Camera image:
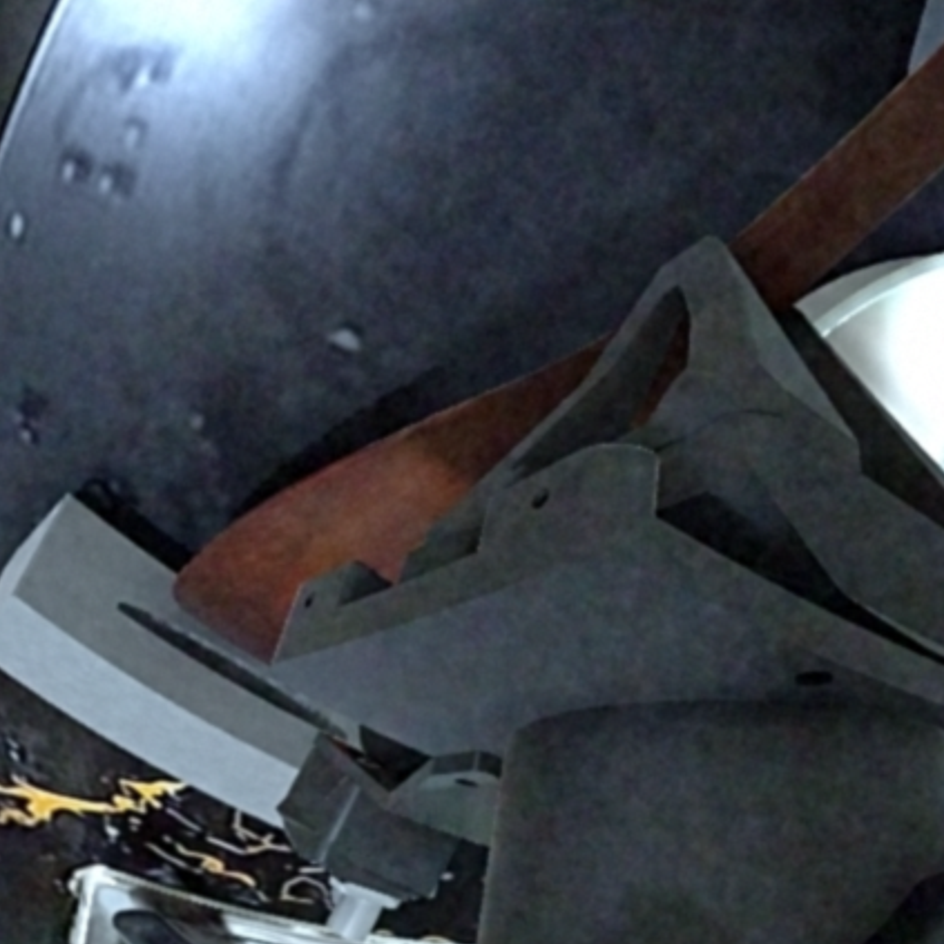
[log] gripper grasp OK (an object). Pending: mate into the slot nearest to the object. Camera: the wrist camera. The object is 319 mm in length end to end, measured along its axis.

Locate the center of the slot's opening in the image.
(237, 671)

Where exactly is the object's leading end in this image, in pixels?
(265, 663)

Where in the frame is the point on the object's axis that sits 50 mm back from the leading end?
(360, 598)

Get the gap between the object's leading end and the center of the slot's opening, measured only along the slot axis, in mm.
8.6 mm

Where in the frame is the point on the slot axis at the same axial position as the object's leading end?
(251, 662)

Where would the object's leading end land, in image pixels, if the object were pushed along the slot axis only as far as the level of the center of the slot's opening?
(251, 672)

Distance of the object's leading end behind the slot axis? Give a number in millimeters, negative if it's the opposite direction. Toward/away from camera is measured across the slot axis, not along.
4.2

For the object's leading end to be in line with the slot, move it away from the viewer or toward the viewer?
Toward

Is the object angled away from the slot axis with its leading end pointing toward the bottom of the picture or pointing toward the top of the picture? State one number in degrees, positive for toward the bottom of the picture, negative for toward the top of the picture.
1

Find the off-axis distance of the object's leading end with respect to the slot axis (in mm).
4.8 mm
